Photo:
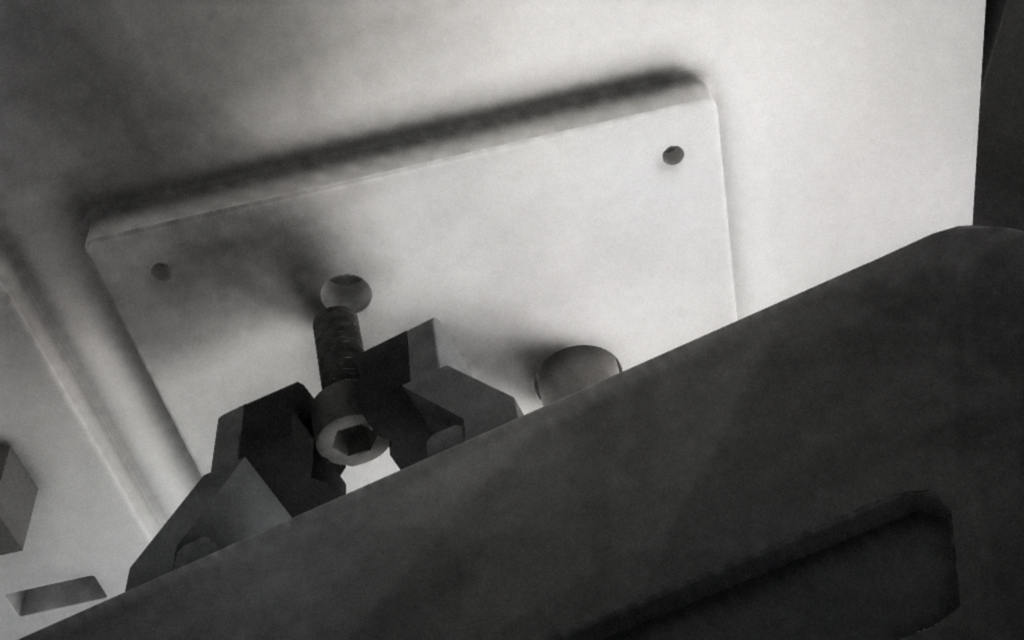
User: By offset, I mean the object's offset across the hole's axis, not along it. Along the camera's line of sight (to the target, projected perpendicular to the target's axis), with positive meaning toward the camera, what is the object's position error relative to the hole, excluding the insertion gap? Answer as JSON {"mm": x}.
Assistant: {"mm": -3.8}

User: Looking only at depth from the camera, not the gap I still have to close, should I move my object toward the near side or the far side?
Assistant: Toward the near side.

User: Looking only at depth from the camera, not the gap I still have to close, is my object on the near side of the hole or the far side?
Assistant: It's on the far side.

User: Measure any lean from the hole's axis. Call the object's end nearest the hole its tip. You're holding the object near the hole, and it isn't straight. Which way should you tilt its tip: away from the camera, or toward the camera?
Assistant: away

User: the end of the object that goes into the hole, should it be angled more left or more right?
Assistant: right

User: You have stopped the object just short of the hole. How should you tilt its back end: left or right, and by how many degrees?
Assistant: Left, 6°

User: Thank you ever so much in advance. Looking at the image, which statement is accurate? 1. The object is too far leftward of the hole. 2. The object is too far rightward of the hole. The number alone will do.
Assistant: 1

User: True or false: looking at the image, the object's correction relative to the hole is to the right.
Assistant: True

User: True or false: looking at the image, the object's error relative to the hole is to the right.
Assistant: False
